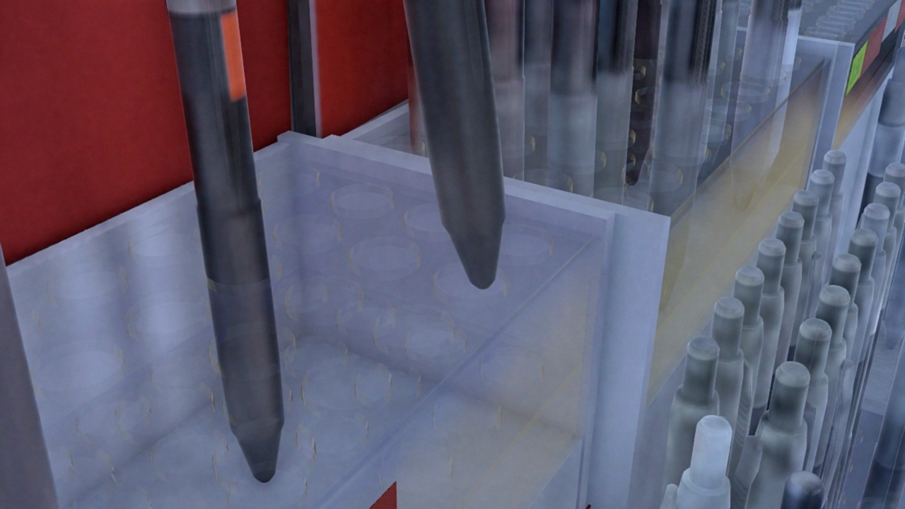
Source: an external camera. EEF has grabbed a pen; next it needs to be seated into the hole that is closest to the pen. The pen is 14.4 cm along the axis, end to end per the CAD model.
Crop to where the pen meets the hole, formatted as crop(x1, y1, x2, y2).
crop(320, 80, 620, 380)
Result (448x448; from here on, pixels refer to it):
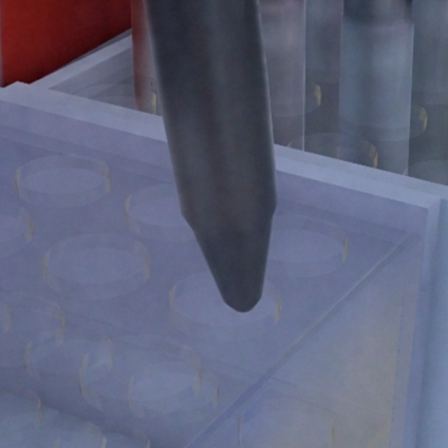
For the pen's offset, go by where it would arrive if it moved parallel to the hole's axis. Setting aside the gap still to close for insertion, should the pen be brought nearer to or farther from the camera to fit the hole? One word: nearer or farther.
farther
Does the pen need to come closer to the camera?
No.
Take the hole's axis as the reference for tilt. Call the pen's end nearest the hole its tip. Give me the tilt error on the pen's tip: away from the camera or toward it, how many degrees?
Away from the camera, 7°
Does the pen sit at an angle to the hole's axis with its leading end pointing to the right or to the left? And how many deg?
right, 9 deg
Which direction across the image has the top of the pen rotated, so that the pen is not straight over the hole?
Left
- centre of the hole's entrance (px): [224, 297]
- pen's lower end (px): [243, 305]
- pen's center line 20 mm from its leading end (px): [221, 149]
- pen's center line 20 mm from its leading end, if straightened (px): [252, 136]
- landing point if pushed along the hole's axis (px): [243, 323]
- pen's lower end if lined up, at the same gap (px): [225, 281]
